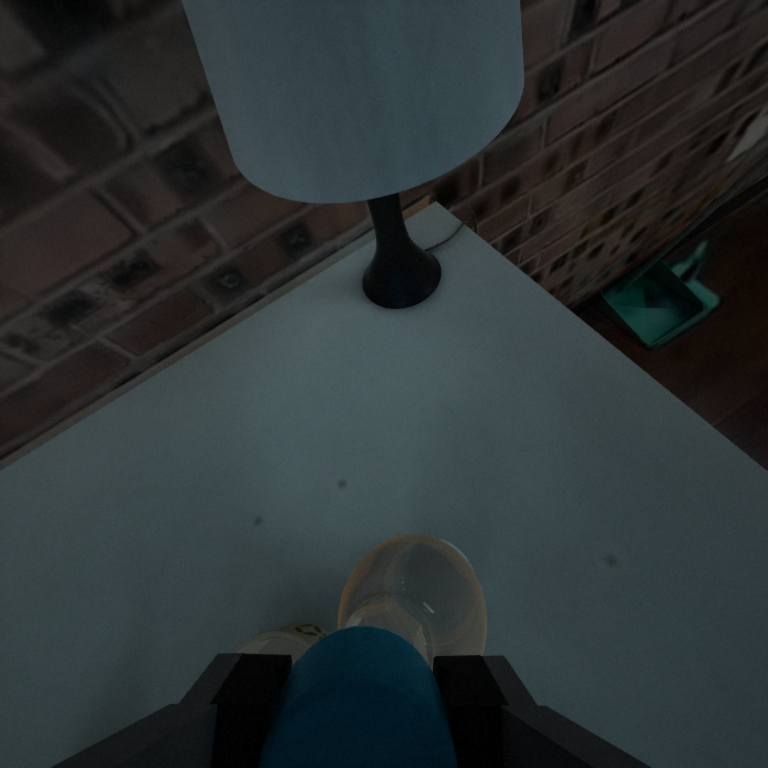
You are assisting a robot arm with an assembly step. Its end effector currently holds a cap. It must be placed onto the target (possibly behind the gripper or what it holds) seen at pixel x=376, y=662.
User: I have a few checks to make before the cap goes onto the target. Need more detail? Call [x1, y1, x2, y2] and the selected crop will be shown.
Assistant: [280, 518, 530, 768]
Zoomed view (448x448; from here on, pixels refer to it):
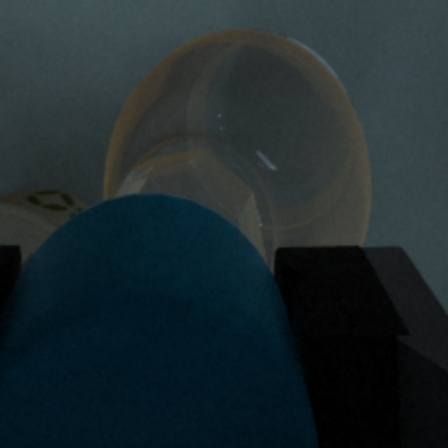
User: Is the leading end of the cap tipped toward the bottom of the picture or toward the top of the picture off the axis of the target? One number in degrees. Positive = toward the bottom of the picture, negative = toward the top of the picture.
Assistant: -18
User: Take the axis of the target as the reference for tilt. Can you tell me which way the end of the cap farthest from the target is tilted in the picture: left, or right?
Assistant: Right
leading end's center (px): [145, 341]
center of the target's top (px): [173, 259]
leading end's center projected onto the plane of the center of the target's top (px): [192, 264]
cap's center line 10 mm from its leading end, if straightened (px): [116, 388]
